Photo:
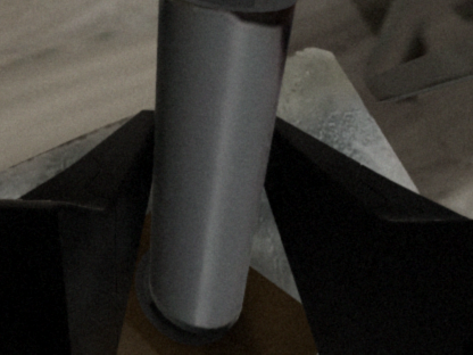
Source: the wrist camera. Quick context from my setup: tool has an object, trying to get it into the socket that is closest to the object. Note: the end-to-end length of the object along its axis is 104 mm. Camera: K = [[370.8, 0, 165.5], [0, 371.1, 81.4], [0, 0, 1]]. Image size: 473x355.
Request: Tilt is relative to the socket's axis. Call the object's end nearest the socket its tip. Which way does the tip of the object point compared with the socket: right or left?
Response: Left
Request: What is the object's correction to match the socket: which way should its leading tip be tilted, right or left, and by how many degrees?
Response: Right, 2 degrees
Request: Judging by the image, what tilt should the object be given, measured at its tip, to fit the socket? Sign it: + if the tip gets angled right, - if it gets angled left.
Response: 2°
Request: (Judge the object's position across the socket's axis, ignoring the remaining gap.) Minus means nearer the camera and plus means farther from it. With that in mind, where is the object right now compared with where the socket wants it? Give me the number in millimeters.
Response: -5.4 mm
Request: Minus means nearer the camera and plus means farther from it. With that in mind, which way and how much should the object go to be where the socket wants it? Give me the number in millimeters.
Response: +5.4 mm
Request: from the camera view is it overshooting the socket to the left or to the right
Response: to the right
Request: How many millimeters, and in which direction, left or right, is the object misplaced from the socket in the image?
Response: 2.9 mm, right
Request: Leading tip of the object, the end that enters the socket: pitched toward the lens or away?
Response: Toward the lens
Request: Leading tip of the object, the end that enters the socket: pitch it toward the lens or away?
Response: Away
